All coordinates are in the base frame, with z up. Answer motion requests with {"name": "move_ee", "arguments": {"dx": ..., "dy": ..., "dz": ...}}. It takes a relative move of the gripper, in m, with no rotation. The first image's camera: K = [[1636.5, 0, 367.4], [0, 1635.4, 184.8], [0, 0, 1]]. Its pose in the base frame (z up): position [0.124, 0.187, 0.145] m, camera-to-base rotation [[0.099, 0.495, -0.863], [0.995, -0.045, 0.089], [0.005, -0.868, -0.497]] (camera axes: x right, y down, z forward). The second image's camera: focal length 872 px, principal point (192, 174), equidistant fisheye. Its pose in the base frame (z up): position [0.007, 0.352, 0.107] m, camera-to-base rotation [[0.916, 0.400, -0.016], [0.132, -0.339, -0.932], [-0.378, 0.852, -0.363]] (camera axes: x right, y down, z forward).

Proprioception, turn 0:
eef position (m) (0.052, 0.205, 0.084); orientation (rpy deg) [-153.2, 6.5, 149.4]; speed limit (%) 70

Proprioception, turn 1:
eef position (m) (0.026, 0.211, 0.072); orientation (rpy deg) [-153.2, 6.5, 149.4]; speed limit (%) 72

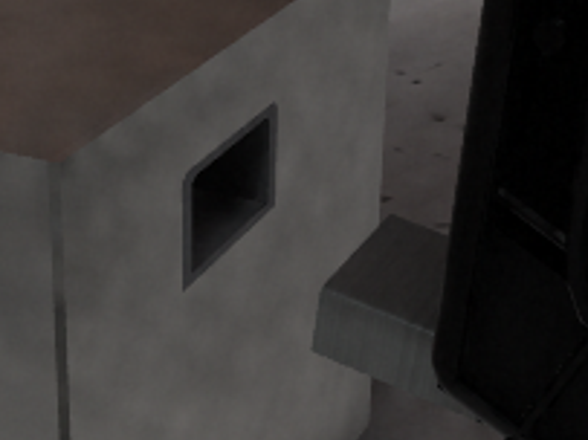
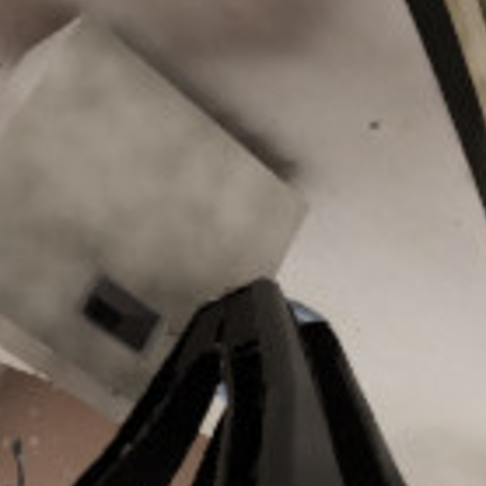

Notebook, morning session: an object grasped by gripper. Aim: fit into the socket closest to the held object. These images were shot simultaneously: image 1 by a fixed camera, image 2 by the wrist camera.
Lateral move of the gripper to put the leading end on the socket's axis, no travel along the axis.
{"name": "move_ee", "arguments": {"dx": -0.008, "dy": 0.004, "dz": 0.000}}
